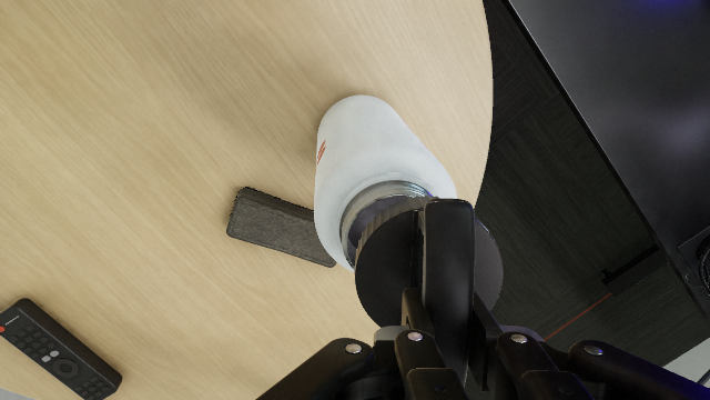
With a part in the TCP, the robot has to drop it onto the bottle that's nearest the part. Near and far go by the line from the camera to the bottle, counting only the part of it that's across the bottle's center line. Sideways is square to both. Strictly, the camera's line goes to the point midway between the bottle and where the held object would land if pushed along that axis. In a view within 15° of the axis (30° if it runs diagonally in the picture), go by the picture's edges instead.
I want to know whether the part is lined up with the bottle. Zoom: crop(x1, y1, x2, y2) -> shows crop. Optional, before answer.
crop(280, 140, 540, 400)
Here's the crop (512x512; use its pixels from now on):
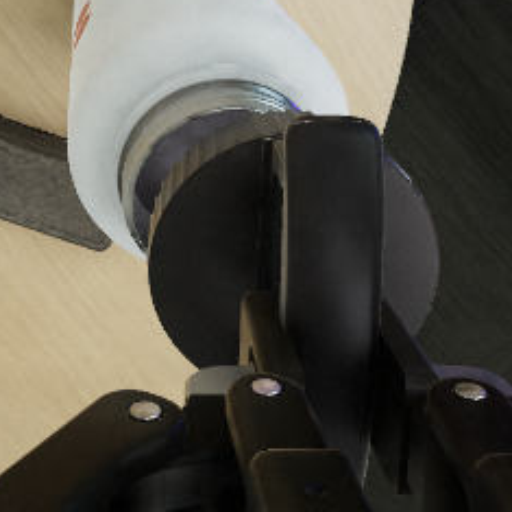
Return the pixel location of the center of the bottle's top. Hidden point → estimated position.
(229, 201)
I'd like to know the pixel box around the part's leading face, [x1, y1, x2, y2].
[150, 109, 412, 351]
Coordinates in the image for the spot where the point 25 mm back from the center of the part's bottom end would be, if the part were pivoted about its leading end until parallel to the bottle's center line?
(305, 292)
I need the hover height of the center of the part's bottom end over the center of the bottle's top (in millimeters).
16.9
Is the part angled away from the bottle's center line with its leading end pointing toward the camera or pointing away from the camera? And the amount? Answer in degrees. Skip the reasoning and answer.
8.5° away
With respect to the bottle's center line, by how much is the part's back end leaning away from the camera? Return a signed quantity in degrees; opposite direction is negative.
-8.5
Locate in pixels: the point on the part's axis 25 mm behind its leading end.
(295, 280)
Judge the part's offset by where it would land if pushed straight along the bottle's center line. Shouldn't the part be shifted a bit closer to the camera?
Yes
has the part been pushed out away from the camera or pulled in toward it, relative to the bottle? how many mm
pushed out away from the camera, 4.8 mm
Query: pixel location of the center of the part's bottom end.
(280, 235)
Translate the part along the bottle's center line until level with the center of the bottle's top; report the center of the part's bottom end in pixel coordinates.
(267, 203)
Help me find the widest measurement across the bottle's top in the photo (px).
207
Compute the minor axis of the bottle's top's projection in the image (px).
180
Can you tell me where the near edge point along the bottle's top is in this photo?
(194, 112)
